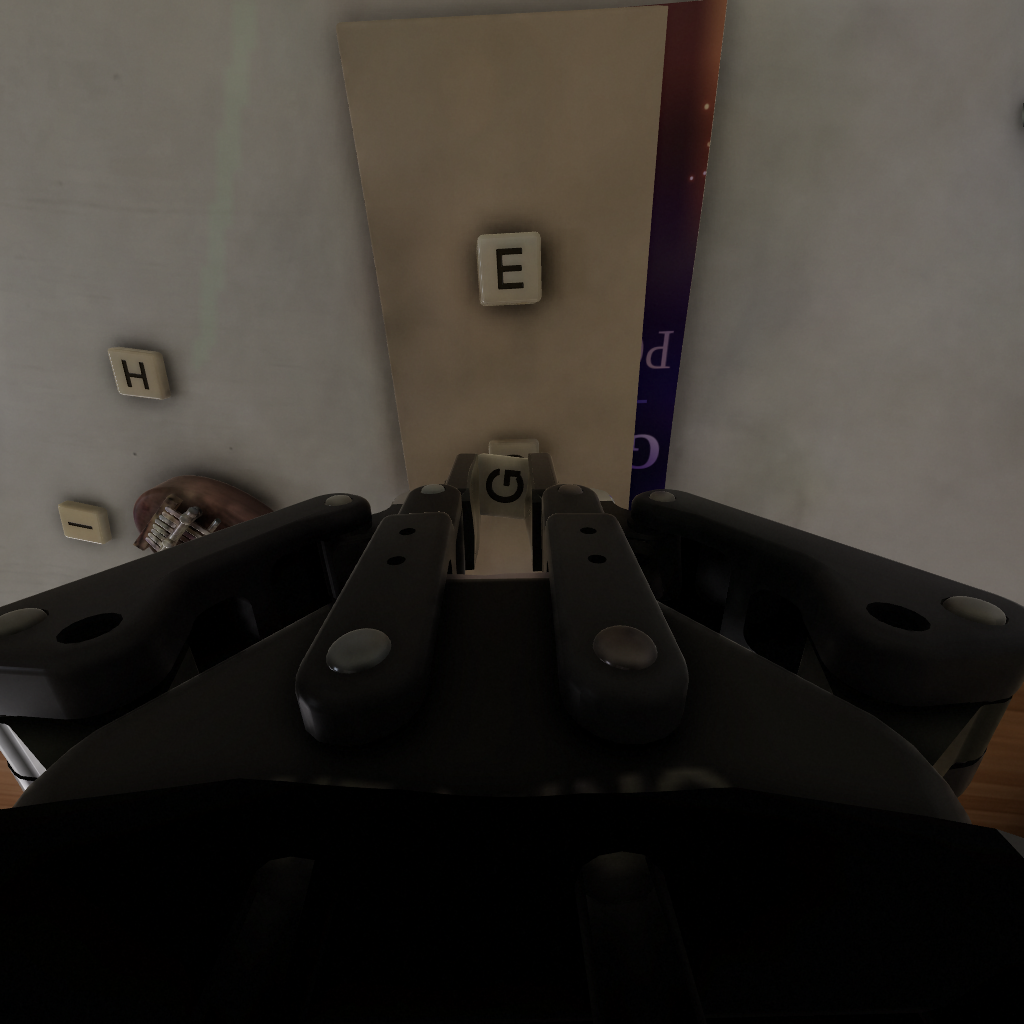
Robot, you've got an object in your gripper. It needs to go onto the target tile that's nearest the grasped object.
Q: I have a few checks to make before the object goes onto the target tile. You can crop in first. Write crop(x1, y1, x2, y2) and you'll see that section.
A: crop(390, 370, 560, 540)
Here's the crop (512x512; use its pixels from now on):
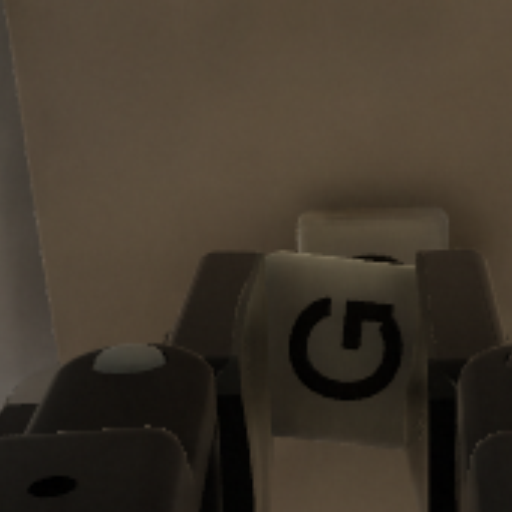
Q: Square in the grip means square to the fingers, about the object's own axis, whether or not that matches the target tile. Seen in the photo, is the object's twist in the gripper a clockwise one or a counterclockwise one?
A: It's a clockwise twist.
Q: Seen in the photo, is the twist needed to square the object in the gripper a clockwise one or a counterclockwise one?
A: It's a counterclockwise twist.
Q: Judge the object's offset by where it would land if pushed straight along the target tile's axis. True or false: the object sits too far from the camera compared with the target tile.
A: False
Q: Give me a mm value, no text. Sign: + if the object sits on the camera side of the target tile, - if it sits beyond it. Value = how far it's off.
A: 5
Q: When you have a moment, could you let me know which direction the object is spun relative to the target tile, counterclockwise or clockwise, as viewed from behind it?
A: Clockwise
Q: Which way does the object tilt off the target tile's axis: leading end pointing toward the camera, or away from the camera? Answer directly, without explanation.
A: Away
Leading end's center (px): (346, 349)
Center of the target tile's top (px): (374, 290)
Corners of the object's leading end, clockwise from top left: (266, 249), (447, 270), (425, 447), (248, 427)
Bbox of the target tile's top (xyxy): [294, 215, 450, 361]
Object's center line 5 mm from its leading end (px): (346, 353)
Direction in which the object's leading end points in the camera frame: [0.00, -0.14, 0.99]
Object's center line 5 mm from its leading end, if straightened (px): (345, 368)
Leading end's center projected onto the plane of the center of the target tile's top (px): (354, 255)
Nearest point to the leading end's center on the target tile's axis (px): (370, 389)
